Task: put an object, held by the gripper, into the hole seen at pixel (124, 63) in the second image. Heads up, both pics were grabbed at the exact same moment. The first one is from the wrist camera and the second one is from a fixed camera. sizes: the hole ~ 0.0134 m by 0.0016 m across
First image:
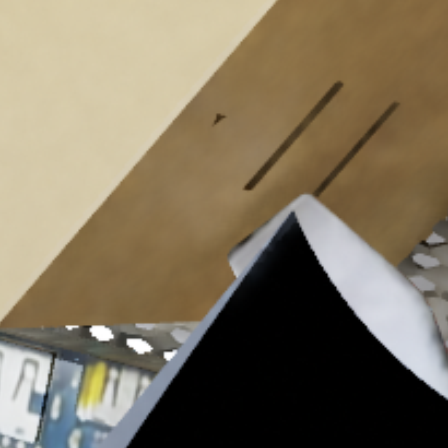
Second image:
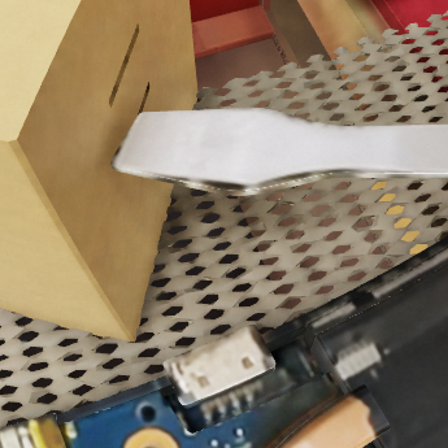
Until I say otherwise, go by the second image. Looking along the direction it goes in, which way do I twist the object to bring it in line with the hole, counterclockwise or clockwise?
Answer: Twist it 12° counterclockwise.
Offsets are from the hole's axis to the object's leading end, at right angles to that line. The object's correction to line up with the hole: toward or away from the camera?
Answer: Away
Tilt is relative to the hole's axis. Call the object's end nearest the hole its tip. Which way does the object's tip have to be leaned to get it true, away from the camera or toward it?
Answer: Toward
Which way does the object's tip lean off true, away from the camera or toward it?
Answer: Away
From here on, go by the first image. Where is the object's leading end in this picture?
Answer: (262, 220)
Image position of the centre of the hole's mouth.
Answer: (293, 136)
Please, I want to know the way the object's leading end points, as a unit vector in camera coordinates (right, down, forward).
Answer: [-0.63, -0.58, 0.52]
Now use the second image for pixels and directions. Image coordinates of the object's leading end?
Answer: (120, 140)
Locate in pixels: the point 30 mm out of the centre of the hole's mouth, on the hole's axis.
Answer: (360, 93)
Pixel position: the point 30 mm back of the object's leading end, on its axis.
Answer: (365, 149)
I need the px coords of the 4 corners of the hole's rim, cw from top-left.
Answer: (138, 22), (139, 30), (110, 109), (108, 101)
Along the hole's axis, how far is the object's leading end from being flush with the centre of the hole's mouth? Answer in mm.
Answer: 1.3 mm
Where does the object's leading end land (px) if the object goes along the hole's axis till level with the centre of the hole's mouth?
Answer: (110, 138)
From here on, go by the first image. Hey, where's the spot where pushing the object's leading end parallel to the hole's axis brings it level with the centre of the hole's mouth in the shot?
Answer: (254, 210)
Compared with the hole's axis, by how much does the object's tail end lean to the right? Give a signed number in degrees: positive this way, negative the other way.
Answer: 0
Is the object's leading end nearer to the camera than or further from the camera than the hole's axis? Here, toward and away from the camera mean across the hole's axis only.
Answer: further
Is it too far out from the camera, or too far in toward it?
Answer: Too far out from the camera, 6.7 mm.
